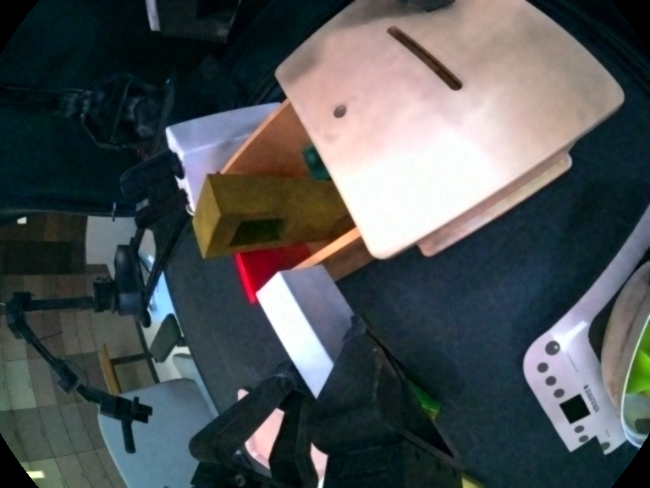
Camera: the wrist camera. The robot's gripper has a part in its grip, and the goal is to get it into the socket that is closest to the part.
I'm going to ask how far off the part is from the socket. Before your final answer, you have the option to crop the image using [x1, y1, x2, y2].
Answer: [190, 180, 420, 410]
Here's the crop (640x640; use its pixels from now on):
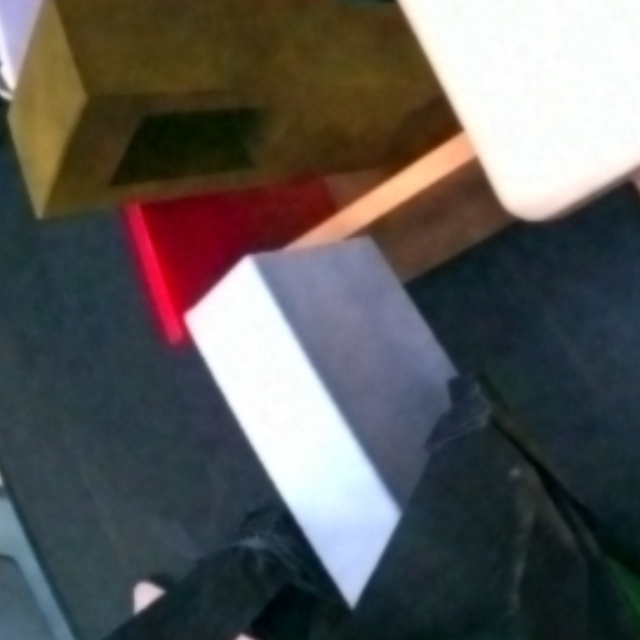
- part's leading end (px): [281, 274]
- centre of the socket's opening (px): [207, 144]
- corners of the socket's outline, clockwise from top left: [143, 114], [305, 104], [256, 168], [107, 187]
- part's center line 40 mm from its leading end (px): [391, 457]
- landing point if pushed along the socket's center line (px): [211, 130]
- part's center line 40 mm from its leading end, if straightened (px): [380, 464]

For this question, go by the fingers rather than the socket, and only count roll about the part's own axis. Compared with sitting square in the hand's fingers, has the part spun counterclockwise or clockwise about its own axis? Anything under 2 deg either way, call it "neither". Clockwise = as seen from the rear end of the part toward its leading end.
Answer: counterclockwise

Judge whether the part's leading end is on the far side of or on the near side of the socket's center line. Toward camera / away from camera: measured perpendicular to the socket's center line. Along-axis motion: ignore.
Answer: near side

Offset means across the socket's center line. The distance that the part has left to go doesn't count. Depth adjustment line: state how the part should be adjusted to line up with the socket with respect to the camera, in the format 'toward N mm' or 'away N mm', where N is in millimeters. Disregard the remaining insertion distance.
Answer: away 4.7 mm

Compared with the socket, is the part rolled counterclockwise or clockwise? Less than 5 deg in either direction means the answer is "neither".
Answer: clockwise

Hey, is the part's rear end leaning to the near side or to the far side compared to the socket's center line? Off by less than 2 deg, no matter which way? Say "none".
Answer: none
